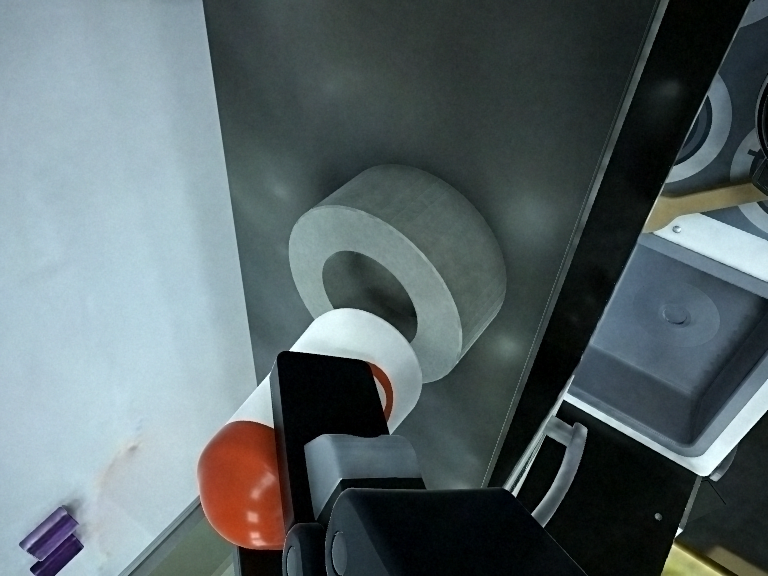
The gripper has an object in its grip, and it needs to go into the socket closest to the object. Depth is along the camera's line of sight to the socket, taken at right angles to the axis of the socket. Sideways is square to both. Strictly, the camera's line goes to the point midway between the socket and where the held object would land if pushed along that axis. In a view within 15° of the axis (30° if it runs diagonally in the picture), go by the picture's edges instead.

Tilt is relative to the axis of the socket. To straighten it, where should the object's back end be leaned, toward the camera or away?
It should be leaned away from the camera.

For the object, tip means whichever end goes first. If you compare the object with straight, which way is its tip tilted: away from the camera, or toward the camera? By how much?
Away from the camera, 16.4 degrees

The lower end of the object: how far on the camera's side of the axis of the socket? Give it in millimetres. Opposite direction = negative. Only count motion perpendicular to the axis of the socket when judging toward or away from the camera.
9.5

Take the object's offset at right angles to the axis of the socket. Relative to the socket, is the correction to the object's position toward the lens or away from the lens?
Away from the lens

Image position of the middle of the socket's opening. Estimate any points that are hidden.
(368, 301)

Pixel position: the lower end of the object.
(363, 363)

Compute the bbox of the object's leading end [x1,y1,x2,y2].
[308, 306, 423, 416]

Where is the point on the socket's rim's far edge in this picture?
(346, 324)

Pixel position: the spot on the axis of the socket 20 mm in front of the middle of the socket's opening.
(326, 340)

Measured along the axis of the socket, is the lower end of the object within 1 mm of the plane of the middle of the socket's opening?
no

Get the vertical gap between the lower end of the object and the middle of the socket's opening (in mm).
22.3

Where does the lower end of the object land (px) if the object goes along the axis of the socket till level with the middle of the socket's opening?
(408, 316)

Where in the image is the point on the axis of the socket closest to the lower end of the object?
(321, 345)
